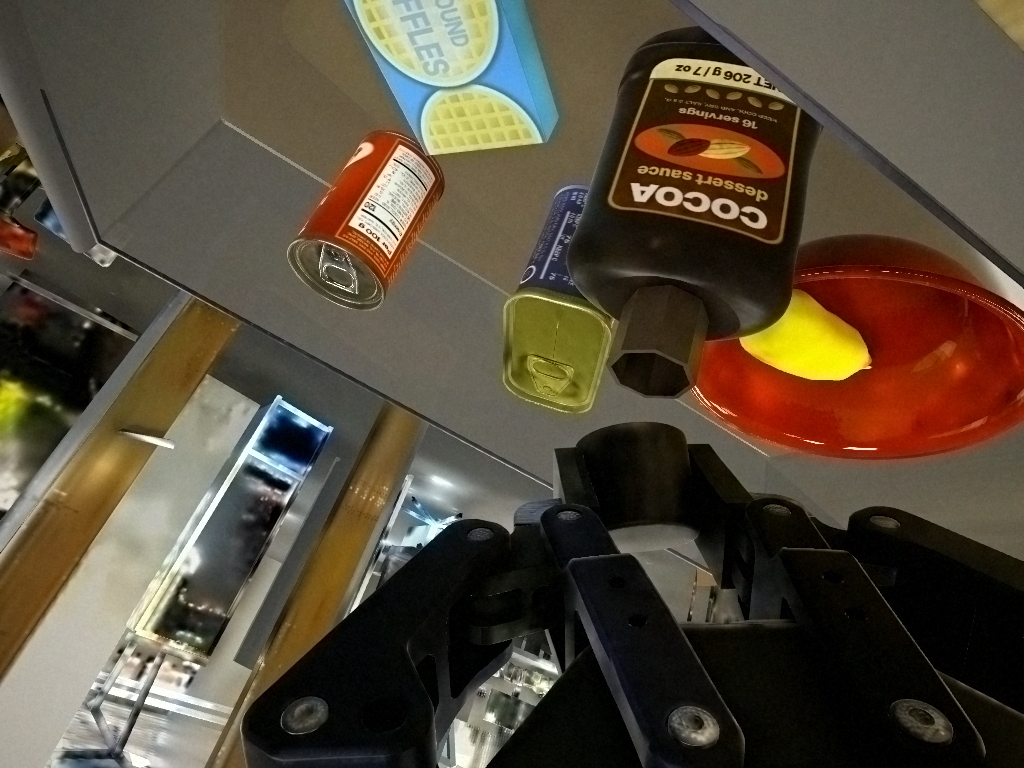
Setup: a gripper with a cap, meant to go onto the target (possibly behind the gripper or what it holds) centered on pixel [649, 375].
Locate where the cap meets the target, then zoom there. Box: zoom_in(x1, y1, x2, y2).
zoom_in(500, 260, 810, 570)
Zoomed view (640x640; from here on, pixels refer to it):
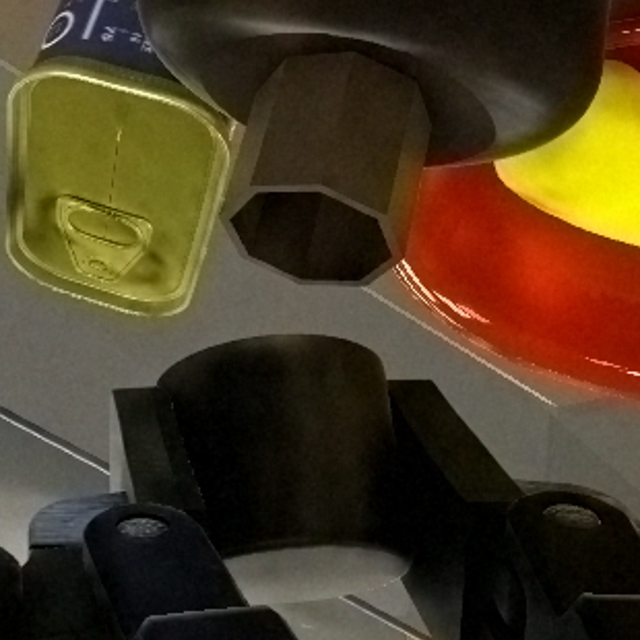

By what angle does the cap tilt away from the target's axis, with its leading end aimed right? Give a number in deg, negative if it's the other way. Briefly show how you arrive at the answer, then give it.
Leading end at [267, 380]
20 mm back along its center line: [285, 527]
If it were straight, that would be at [231, 517]
The difference has a component of 54.5 px right
At about 8.16 px/mm, that's 54.5 / 8.16 = 6.7 mm
Its rear end leans asin(6.7 / 20) = 20° that way, so its leading end points left
So: -20

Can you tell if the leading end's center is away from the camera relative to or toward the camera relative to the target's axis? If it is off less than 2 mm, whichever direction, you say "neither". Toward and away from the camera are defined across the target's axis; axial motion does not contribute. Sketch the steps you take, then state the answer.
Leading end at [267, 380], target at [309, 238]
Gap along the axis ≈ 19.8 mm
Pushed straight on, it lands at [298, 258]
Its miss has a component of 21.5 px away from the camera
Scale that way ≈ 3.87 px/mm
Offset = 21.5 / 3.87 = 5.6 mm
So: Away

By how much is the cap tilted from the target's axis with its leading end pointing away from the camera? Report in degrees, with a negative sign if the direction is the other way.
-3
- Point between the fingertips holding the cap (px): [265, 452]
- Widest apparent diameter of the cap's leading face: 229 px
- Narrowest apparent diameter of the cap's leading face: 86 px
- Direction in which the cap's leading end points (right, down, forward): [-0.02, -0.88, 0.48]
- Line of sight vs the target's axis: 57°
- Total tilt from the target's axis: 20°
